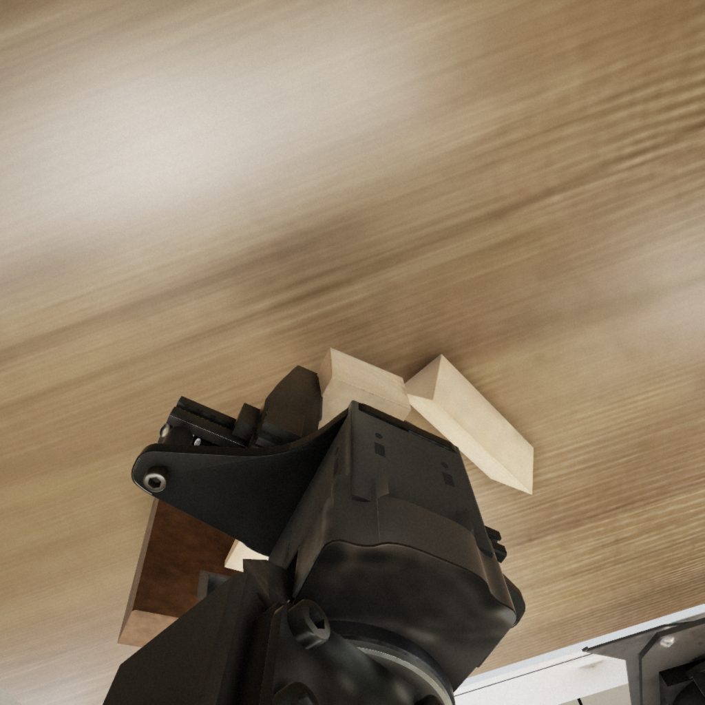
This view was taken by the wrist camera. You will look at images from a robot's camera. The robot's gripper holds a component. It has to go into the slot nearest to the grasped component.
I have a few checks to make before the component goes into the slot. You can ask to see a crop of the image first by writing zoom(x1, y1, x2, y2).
zoom(90, 360, 410, 680)
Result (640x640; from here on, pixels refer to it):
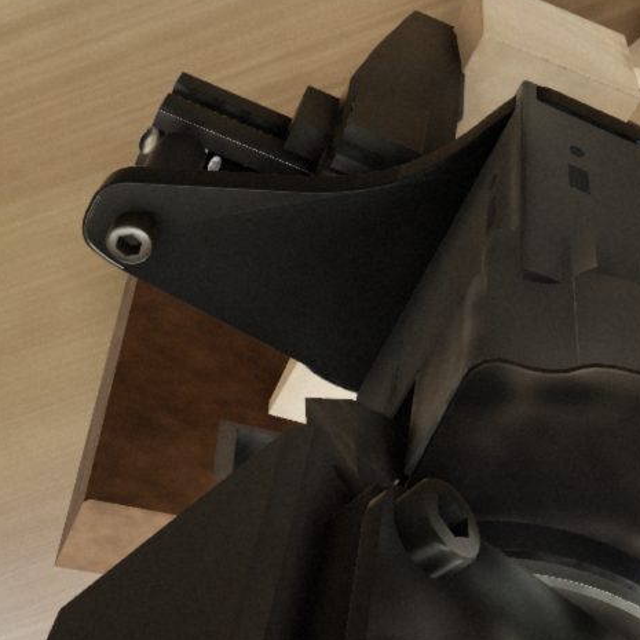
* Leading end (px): [339, 428]
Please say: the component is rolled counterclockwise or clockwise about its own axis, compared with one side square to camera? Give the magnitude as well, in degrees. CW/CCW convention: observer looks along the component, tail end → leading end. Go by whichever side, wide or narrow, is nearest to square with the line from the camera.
Counterclockwise, 20 degrees
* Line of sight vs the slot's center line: 42 degrees
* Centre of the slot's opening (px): [317, 469]
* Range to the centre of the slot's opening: 24.4 cm
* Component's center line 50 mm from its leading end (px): [452, 227]
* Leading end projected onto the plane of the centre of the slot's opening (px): [310, 479]
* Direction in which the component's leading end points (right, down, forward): [-0.45, 0.83, 0.33]
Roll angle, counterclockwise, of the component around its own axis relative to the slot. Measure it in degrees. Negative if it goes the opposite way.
-3
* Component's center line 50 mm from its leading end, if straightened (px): [449, 237]
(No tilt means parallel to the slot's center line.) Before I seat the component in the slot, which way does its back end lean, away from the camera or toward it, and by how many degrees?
Away from the camera, by 3 degrees.
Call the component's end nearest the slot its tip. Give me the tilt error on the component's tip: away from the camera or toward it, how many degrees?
Toward the camera, 3°
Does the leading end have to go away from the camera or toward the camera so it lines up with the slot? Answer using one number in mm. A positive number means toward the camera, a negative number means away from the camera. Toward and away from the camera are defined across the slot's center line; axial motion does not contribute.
-2.9
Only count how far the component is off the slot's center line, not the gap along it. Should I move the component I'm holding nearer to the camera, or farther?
I should move it farther.
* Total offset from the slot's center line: 2.9 mm
